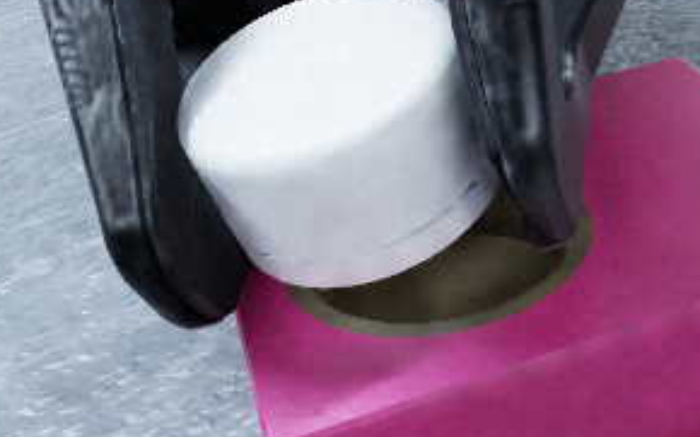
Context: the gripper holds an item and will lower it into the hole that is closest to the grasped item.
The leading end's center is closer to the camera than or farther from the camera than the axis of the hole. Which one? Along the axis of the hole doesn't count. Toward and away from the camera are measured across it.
closer
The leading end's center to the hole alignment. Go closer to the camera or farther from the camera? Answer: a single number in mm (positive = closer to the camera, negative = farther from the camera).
-2.9
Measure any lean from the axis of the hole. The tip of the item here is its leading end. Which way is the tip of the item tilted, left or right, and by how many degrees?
Right, 10 degrees
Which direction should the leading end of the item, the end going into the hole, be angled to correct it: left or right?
left
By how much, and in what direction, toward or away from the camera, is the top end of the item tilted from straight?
11° toward the camera
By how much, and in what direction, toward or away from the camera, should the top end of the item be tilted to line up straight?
11° away from the camera
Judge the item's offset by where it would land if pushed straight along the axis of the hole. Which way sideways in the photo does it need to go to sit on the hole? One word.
right
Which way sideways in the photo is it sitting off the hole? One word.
left
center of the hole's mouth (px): (438, 238)
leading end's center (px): (372, 183)
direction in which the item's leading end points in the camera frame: [0.20, 0.70, 0.68]
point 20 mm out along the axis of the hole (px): (411, 83)
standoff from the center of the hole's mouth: 10.4 mm
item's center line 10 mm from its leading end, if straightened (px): (355, 100)
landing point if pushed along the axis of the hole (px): (389, 262)
